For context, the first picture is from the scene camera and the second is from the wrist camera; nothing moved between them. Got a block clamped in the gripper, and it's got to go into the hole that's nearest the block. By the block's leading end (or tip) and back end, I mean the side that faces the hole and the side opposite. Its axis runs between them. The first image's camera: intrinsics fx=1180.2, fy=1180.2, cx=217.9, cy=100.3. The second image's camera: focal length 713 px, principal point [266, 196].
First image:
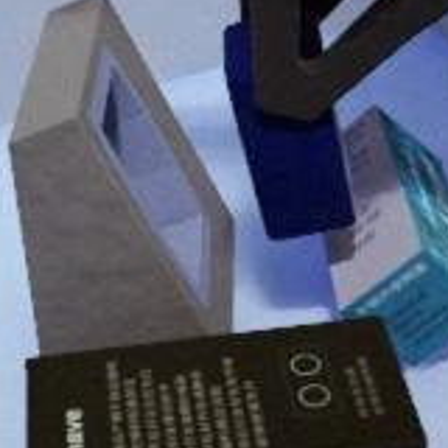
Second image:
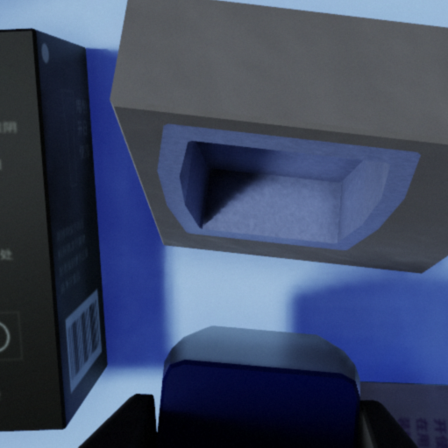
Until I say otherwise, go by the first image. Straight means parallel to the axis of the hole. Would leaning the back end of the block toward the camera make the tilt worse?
No
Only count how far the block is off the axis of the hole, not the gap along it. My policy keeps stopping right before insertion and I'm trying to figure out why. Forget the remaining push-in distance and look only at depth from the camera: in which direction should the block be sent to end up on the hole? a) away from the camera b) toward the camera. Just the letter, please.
a
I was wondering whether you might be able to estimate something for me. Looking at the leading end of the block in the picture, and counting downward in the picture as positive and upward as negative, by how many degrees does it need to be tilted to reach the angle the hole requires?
+10°
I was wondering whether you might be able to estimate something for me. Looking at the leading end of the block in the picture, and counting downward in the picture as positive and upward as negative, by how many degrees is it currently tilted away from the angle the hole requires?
-10°
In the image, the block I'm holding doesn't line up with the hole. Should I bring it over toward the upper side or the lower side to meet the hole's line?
lower
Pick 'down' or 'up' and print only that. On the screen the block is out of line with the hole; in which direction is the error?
up
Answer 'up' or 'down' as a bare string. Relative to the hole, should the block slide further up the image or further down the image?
down
